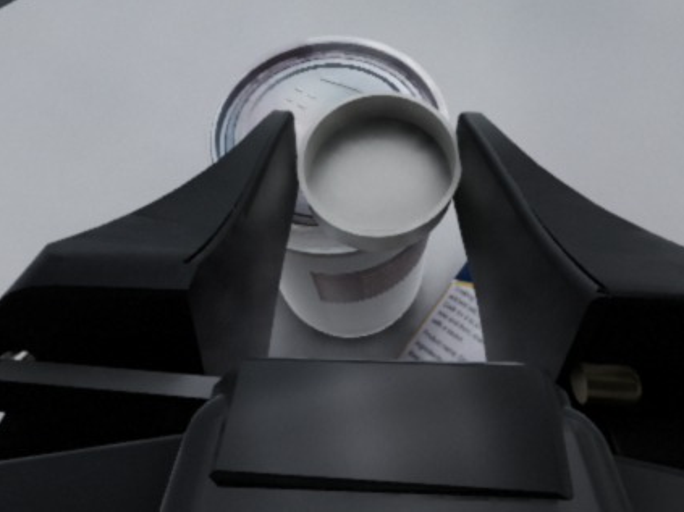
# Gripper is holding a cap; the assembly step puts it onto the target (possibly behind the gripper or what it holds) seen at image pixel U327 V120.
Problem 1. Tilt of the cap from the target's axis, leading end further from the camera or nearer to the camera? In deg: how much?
0.5° further

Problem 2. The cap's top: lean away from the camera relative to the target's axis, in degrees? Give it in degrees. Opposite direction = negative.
-0.5

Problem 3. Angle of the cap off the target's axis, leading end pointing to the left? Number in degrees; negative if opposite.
0.6

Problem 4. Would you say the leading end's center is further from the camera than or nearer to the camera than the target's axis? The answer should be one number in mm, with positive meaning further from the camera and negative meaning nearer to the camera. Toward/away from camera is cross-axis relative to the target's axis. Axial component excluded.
-26.9

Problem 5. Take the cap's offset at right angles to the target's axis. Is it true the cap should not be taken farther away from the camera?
No

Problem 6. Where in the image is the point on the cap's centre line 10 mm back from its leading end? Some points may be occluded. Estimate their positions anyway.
(379, 158)

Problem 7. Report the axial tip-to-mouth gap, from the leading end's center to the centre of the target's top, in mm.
8.3

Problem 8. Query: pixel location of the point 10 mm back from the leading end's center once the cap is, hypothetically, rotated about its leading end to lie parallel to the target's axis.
(378, 158)

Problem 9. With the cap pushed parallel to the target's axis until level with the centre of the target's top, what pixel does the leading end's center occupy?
(379, 195)
